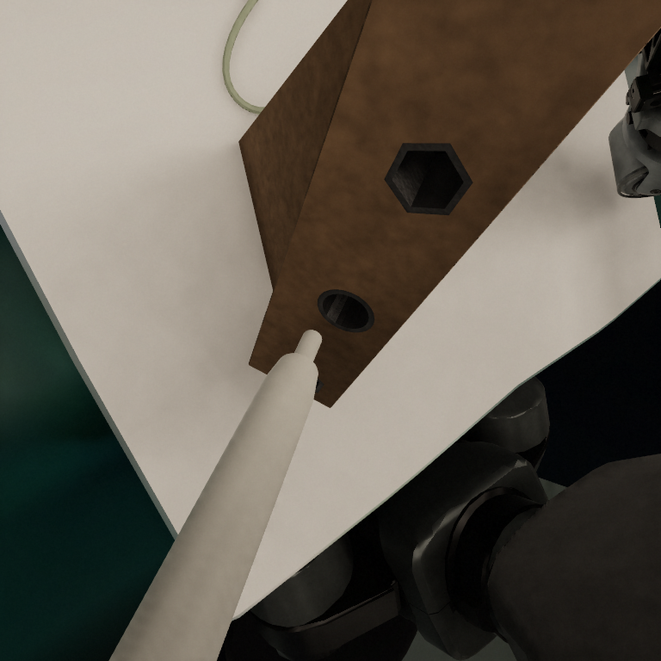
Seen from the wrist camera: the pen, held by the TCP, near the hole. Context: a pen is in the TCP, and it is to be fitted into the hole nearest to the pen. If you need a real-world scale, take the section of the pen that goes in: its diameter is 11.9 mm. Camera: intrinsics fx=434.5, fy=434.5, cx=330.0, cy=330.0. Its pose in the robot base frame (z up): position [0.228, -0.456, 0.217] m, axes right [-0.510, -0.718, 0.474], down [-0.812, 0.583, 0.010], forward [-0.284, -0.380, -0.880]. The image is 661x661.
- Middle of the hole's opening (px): (345, 311)
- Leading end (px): (312, 338)
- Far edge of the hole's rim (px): (338, 324)
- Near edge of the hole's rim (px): (353, 297)
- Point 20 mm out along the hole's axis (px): (318, 365)
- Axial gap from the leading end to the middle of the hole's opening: 16.0 mm
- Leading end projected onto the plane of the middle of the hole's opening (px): (334, 296)
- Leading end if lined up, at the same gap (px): (324, 353)
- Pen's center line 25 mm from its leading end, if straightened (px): (269, 419)
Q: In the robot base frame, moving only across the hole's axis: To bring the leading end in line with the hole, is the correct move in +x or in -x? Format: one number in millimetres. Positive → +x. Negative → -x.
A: -6.1
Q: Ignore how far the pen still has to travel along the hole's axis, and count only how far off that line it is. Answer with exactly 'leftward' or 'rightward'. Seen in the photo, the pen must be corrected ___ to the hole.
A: rightward
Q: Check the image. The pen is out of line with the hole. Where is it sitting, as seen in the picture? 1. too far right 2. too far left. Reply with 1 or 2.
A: 2
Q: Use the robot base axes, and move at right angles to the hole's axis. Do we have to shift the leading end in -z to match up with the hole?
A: Yes
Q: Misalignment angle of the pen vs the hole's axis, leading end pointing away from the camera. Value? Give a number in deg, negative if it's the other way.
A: 21
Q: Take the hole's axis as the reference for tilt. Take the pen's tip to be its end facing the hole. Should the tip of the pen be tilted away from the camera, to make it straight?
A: No
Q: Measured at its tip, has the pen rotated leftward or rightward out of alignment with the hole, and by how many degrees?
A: Leftward, 2°
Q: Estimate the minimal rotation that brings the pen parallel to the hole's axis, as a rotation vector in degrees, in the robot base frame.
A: [-18, -7, 7]
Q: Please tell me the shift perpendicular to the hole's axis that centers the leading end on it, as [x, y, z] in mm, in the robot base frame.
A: [-6.1, -1.1, -1.5]
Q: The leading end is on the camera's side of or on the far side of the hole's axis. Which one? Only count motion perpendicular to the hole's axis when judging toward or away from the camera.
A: Camera's side
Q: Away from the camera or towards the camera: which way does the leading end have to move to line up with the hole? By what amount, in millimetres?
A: 4.1 mm away
